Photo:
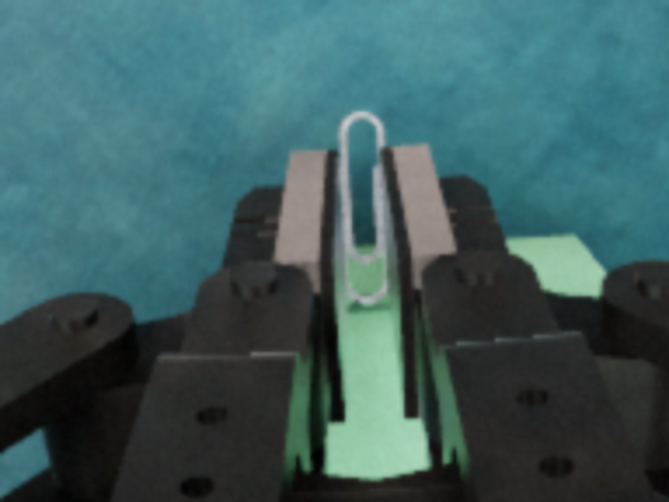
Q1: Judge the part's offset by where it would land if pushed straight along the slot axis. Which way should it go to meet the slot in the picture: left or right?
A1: Right

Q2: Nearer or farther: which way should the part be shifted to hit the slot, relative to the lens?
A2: Farther

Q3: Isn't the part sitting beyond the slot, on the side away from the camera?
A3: No

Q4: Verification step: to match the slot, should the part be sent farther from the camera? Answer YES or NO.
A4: YES
